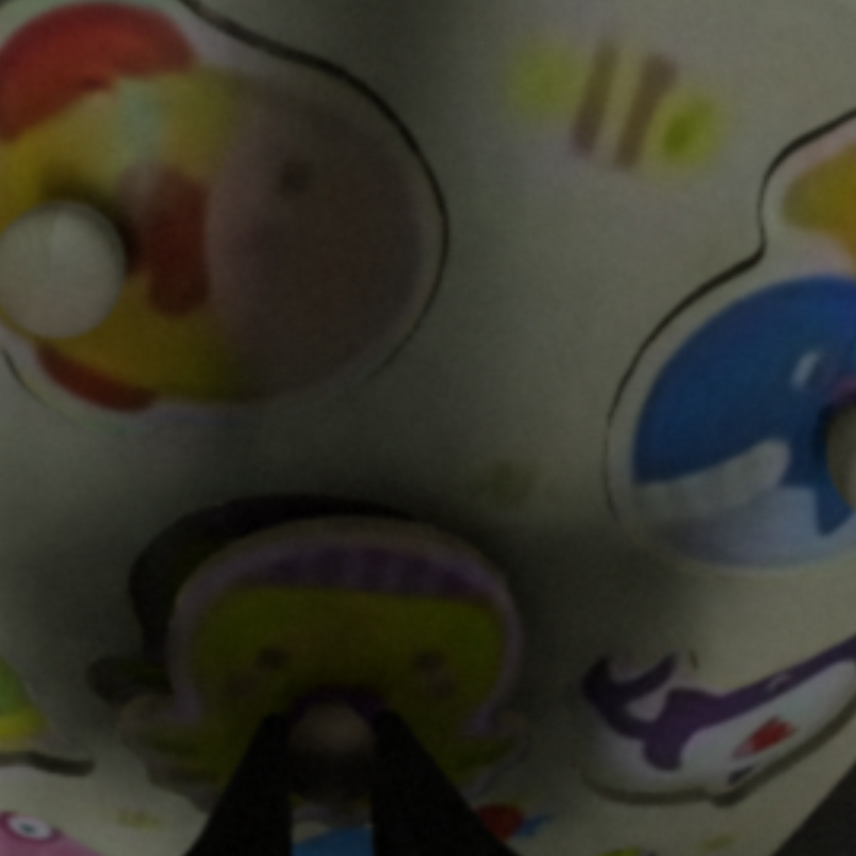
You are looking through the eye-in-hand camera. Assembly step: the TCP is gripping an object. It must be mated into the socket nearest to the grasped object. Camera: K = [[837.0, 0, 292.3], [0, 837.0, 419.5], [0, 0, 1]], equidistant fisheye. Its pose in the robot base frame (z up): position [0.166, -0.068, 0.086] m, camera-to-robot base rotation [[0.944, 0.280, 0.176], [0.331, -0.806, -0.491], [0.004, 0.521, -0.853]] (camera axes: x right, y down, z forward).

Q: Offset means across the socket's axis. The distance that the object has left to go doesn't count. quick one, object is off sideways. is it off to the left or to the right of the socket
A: to the right
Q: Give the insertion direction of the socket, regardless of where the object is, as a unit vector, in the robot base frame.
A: [0.00, 0.00, -1.00]
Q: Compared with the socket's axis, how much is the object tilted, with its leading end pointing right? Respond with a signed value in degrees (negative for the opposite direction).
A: 0
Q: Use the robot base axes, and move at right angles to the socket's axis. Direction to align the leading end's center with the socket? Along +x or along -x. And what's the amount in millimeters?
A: -x, 5.2 mm
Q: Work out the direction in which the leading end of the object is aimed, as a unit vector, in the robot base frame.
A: [0.03, -0.10, -0.99]
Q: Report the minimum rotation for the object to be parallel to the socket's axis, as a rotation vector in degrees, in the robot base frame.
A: [6, 2, 0]
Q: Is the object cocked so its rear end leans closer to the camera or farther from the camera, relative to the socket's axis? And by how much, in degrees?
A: closer, 6 degrees
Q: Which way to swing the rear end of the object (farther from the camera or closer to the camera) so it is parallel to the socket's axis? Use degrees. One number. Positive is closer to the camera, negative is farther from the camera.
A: -6
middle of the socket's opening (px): (295, 667)
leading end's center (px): (335, 699)
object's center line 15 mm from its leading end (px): (340, 781)
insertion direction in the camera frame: [0.00, -0.52, 0.85]
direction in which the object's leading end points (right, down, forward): [-0.01, -0.43, 0.90]
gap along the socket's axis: 6.0 mm
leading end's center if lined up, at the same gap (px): (295, 699)
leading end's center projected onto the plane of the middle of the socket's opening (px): (333, 667)
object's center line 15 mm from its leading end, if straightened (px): (339, 788)
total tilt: 6 degrees
